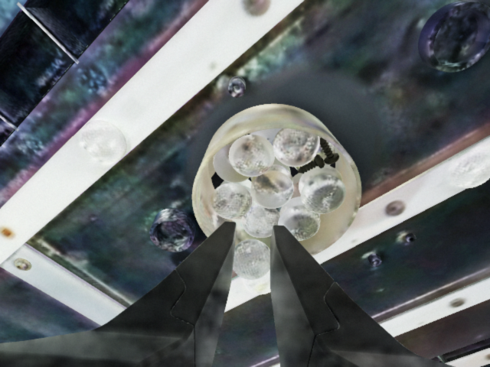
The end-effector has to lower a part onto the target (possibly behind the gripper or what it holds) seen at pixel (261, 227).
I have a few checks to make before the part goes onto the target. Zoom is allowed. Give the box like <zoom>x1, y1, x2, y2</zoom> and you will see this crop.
<zoom>200, 190, 300, 290</zoom>
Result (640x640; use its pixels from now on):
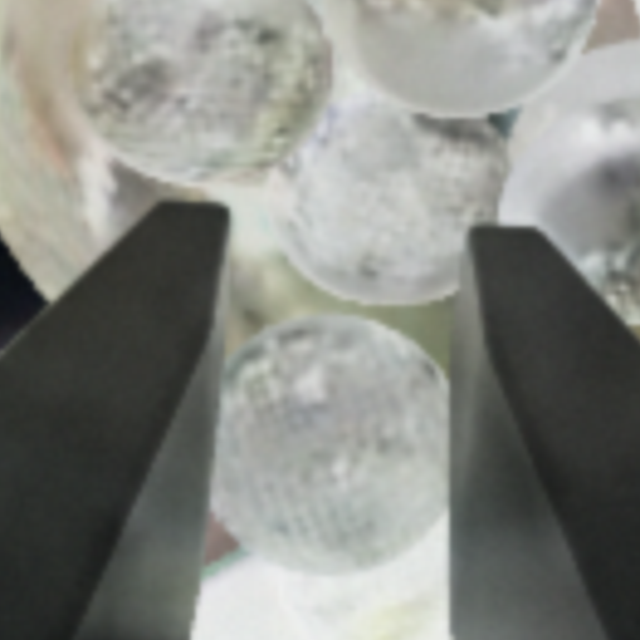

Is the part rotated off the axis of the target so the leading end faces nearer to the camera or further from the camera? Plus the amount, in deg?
further, 22 degrees

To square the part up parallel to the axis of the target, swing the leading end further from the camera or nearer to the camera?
nearer

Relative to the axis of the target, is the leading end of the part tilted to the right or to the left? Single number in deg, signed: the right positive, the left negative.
-1

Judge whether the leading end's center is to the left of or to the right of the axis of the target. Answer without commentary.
left

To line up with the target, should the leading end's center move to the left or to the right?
right

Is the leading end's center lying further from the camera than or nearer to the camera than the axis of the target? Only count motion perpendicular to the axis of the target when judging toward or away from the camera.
further

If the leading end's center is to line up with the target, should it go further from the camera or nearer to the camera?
nearer

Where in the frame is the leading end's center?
(328, 438)

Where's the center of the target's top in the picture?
(396, 236)

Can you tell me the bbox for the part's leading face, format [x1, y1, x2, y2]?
[194, 309, 463, 565]

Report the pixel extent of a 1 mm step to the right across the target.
16.7

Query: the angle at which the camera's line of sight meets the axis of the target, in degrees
40 degrees

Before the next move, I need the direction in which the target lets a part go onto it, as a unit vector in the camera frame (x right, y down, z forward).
[0.01, -0.52, 0.85]

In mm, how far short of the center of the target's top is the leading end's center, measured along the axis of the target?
8.2 mm

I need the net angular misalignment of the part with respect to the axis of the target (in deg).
22 degrees
